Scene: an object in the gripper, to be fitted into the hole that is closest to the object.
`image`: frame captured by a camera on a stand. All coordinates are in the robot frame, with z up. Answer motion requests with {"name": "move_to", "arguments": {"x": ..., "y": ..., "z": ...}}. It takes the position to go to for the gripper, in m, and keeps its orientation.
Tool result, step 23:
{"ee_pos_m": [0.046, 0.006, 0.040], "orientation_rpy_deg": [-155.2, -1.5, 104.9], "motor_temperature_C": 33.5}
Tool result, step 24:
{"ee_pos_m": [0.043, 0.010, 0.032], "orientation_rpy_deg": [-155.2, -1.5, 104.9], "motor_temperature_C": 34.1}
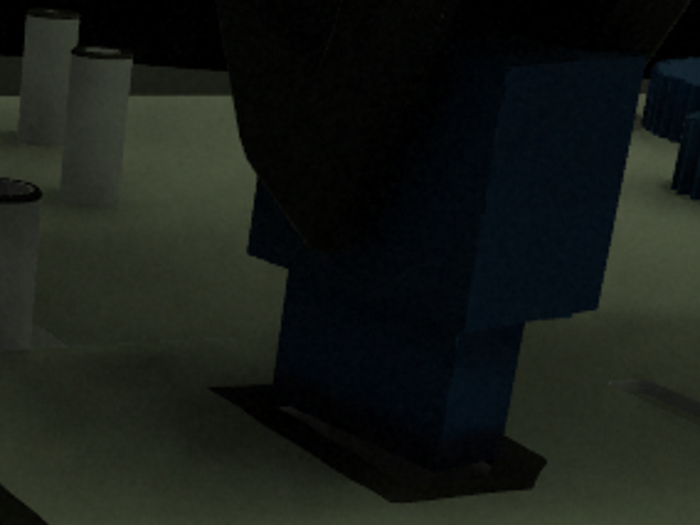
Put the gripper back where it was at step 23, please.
{"name": "move_to", "arguments": {"x": 0.046, "y": 0.006, "z": 0.040}}
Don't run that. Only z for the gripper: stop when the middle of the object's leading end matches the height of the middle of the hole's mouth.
{"name": "move_to", "arguments": {"x": 0.043, "y": 0.010, "z": 0.032}}
